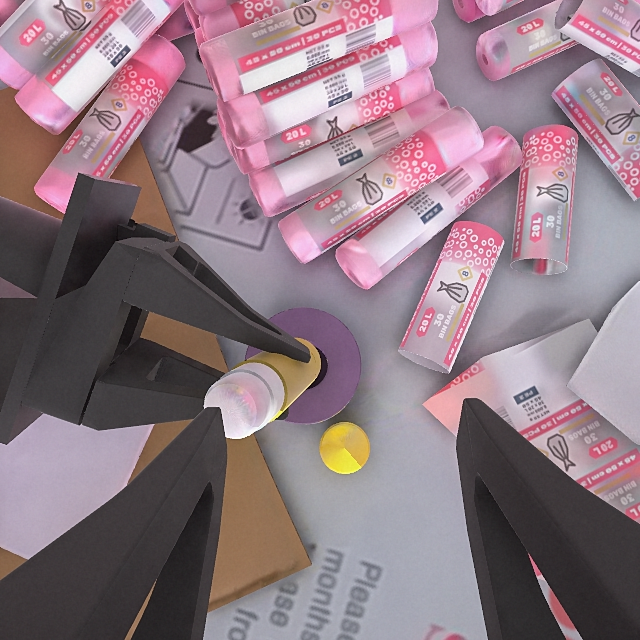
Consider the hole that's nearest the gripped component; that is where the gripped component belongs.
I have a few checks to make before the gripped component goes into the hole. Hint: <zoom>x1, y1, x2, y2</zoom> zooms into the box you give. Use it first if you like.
<zoom>230, 270, 380, 420</zoom>
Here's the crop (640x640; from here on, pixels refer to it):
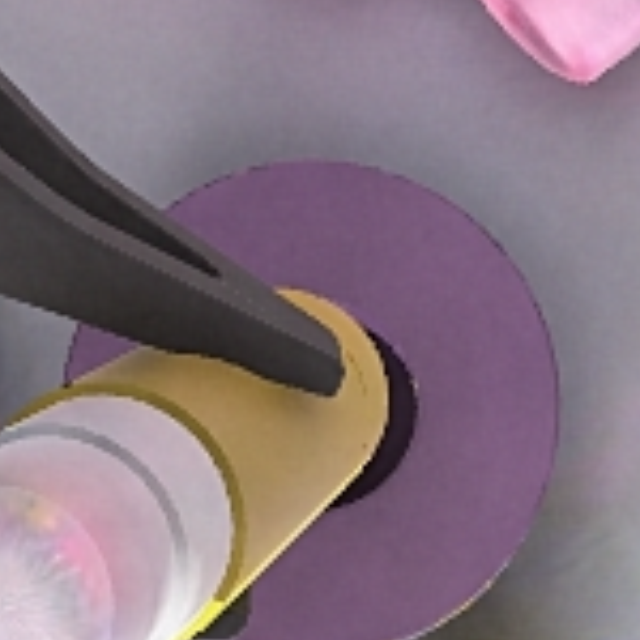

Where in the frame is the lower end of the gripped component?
(284, 393)

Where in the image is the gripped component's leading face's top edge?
(278, 286)

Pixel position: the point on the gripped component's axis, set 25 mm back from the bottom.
(230, 433)

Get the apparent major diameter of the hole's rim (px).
216

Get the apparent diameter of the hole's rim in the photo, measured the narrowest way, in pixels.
212

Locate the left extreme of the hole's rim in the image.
(201, 403)

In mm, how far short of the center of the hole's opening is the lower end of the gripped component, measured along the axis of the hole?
Hard to tell when looking along the axis: probably 0 to 24 mm. A side view would settle it.

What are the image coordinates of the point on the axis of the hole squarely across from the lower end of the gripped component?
(300, 386)

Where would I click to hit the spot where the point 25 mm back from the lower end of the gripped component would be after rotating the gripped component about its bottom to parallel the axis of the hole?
(267, 367)

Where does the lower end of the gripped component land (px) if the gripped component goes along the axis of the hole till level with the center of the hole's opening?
(294, 410)

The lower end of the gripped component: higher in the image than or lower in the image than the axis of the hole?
Lower

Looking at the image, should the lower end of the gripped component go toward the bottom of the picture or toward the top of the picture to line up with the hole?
Up

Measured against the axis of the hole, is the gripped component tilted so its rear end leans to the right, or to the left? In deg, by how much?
9° left

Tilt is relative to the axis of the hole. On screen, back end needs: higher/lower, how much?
Higher, 16°

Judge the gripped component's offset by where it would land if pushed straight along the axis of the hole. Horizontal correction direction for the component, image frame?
right
